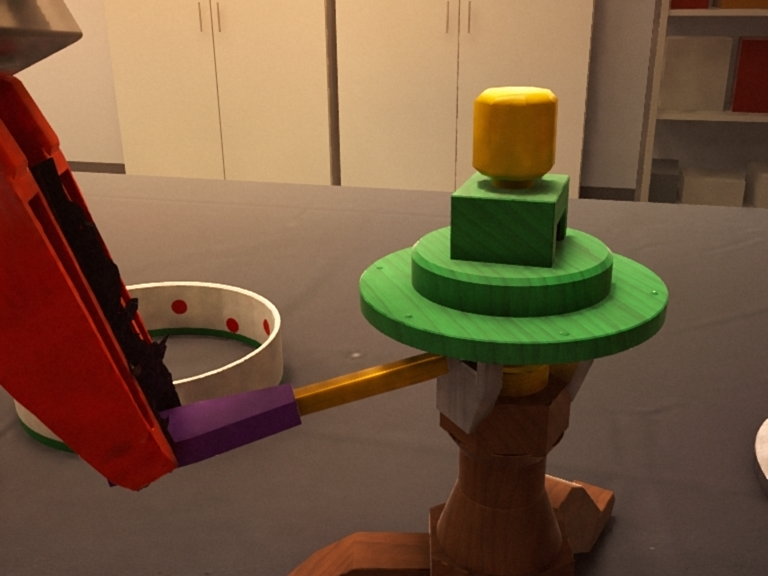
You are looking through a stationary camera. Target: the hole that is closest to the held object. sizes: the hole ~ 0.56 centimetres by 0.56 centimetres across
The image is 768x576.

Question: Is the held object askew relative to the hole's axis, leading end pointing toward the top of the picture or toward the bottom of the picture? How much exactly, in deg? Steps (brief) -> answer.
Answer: Leading end at (446, 361)
50 mm back along its center line: (223, 423)
If it were straight, that would be at (226, 417)
The difference has a component of 5.6 px toward the bottom of the picture
At about 4.98 px/mm, that's 5.6 / 4.98 = 1.1 mm
Its tail end leans asin(1.1 / 50) = 1° that way, so its leading end points toward the top of the picture
Answer: 1° up
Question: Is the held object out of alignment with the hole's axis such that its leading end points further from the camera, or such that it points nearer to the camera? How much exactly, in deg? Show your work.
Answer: If it were straight, the held object would be seen about 61° from end-on
It's seen about 79° from end-on
Its tail end leans 79 - 61 = 18° further from the camera, so its leading end points nearer to the camera
Answer: 18° nearer
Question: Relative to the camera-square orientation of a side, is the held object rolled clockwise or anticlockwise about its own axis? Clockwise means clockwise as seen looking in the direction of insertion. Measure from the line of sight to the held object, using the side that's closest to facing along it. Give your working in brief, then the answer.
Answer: Across its leading end, its midline runs from (445, 350) to (448, 371)
Square to the camera, that would run from (443, 350) to (450, 372)
So it's rolled about 27° clockwise
Answer: clockwise
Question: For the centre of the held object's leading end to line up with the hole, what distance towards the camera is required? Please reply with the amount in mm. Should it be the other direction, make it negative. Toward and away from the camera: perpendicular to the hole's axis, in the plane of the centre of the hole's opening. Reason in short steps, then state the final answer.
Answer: Leading end at (446, 361), hole at (468, 356)
Gap along the axis ≈ 5.4 mm
Pushed straight in, it lands at (467, 355)
Its miss has a component of 0.9 px further from the camera
Scale that way ≈ 2.29 px/mm
Offset = 0.9 / 2.29 = 0.4 mm
Answer: 0.4
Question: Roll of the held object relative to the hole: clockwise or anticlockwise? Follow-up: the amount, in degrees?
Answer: 4° anticlockwise
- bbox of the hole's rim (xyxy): [460, 339, 476, 373]
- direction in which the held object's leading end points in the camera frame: [0.96, -0.25, 0.13]
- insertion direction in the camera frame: [0.88, -0.18, 0.44]
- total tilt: 19°
